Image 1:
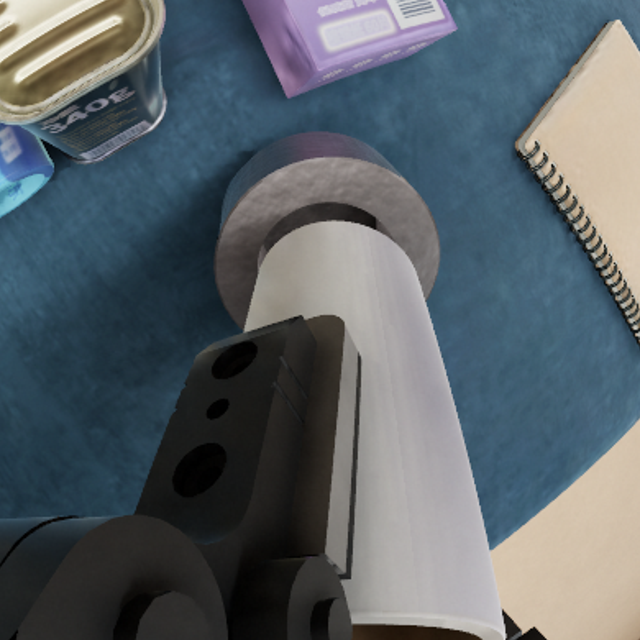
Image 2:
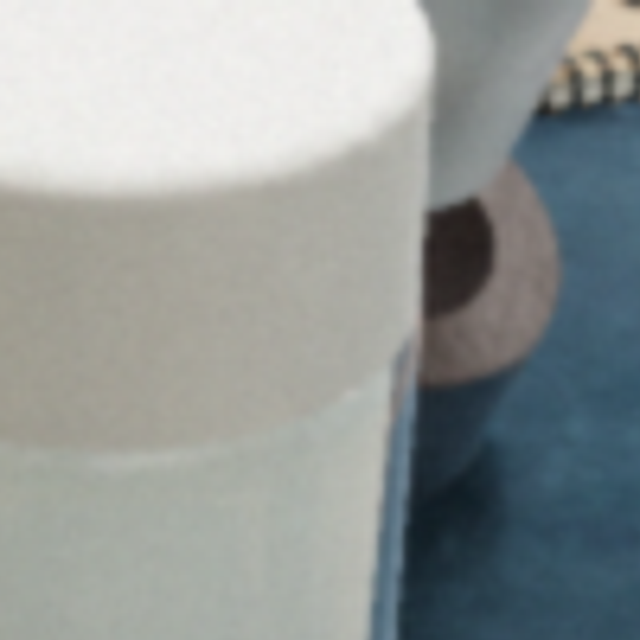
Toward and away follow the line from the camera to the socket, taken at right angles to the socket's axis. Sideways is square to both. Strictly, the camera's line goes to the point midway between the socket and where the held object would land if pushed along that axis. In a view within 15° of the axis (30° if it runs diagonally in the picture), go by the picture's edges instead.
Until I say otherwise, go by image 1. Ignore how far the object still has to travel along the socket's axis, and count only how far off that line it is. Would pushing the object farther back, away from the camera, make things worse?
No

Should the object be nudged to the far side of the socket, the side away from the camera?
Yes

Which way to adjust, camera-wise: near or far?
Far.

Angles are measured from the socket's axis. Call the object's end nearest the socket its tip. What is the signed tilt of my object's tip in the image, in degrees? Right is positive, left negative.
7.4°

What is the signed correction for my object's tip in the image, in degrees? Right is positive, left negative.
-7.4°

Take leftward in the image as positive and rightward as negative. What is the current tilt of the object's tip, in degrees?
-7.4°
